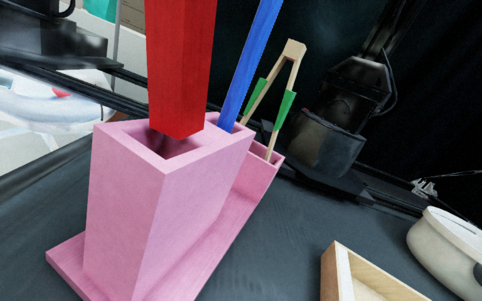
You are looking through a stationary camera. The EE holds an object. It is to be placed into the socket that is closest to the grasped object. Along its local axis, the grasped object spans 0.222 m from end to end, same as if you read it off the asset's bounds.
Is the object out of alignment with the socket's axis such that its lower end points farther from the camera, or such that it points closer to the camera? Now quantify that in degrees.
1 degree farther

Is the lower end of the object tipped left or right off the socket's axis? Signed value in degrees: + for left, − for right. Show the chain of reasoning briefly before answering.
Lower end at (177, 128)
30 mm back along its center line: (180, 46)
If it were straight, that would be at (198, 51)
The difference has a component of 19.1 px left
At about 3.22 px/mm, that's 19.1 / 3.22 = 5.9 mm
Its top leans asin(5.9 / 30) = 11° that way, so its lower end points right
=> -11

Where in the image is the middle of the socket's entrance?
(166, 137)

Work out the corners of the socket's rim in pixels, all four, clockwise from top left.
(121, 129), (166, 122), (203, 145), (165, 158)

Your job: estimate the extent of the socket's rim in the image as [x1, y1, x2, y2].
[121, 122, 203, 158]

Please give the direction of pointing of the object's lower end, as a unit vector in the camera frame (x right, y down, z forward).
[-0.19, 0.86, 0.47]

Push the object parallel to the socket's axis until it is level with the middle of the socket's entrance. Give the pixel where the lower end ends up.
(175, 138)
